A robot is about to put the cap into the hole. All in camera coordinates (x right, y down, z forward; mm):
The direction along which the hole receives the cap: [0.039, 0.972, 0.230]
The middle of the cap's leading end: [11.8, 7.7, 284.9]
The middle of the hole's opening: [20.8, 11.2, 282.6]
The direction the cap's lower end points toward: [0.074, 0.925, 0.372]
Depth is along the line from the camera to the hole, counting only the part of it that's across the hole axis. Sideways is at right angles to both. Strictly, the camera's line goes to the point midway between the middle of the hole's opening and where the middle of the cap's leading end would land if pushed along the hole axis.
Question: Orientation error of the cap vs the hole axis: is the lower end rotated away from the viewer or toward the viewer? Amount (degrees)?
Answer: 9° away
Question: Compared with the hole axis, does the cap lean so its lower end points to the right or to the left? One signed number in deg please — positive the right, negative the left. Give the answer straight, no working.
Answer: 2
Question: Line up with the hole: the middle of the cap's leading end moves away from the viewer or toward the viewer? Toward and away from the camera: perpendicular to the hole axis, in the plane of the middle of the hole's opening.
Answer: toward
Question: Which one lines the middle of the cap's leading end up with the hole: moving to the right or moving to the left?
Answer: right
